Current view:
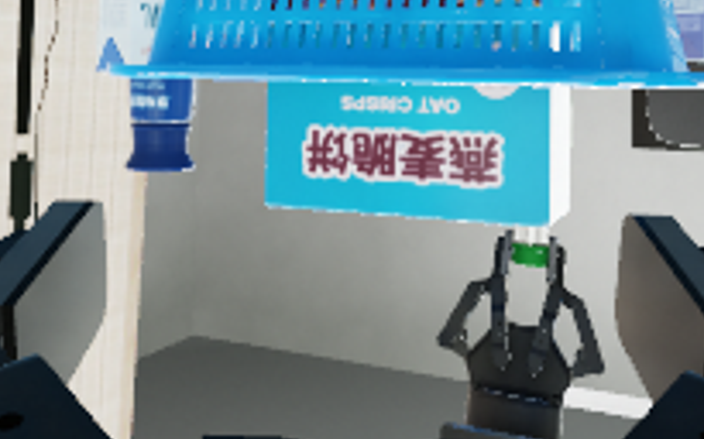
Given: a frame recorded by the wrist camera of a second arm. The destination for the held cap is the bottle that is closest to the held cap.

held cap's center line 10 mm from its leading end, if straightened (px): (531, 256)
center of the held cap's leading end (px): (531, 243)
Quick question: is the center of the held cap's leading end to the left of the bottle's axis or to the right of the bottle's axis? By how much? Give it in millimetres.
Unclear from this view: probably between 5.0 mm left and 7.0 mm right. I'd look again from closer, or from another side.
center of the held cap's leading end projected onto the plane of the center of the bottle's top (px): (531, 241)
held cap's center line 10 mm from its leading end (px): (530, 256)
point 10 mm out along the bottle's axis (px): (530, 254)
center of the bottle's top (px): (531, 241)
